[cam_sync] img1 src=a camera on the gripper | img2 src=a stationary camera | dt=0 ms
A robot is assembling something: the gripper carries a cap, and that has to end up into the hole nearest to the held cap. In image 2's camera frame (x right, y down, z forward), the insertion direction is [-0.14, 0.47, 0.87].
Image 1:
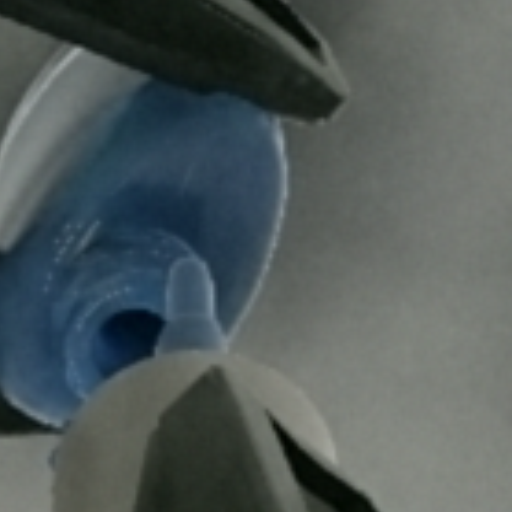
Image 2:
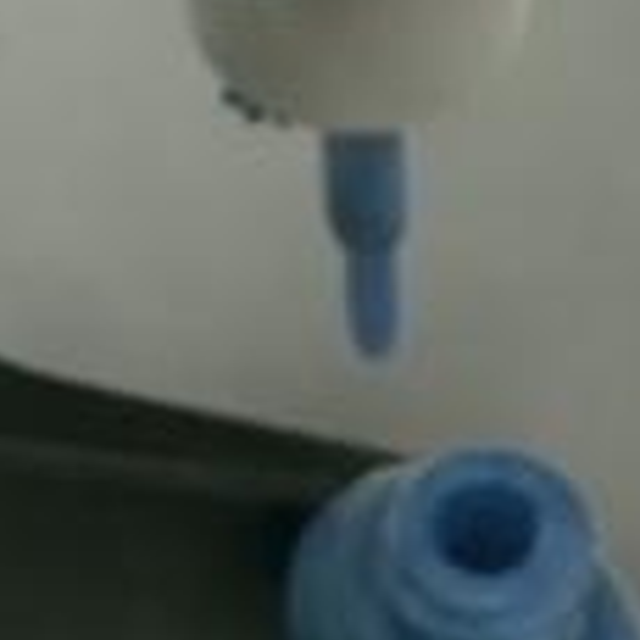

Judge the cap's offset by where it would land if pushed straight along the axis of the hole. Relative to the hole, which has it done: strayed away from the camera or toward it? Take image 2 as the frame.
away
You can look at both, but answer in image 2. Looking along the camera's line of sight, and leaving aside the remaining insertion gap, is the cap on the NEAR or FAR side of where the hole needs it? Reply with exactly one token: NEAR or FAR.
FAR
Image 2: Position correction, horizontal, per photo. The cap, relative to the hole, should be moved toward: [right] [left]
Right
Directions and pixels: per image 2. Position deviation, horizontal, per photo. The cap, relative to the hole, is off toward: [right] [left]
Left
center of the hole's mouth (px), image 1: (135, 349)
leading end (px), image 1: (189, 267)
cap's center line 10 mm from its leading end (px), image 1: (190, 321)
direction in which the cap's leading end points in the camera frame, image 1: [-0.09, -0.23, 0.97]
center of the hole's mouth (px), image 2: (485, 526)
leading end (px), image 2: (375, 353)
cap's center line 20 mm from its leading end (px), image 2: (365, 158)
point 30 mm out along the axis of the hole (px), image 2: (490, 246)
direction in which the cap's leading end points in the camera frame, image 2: [-0.13, 0.46, 0.88]
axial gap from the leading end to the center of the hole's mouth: 6.9 mm
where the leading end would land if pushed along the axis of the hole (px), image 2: (378, 413)
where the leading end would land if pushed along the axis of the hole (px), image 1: (186, 233)
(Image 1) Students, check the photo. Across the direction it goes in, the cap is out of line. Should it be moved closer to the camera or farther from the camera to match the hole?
Farther
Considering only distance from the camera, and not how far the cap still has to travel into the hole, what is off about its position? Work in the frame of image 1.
It is too close to the camera
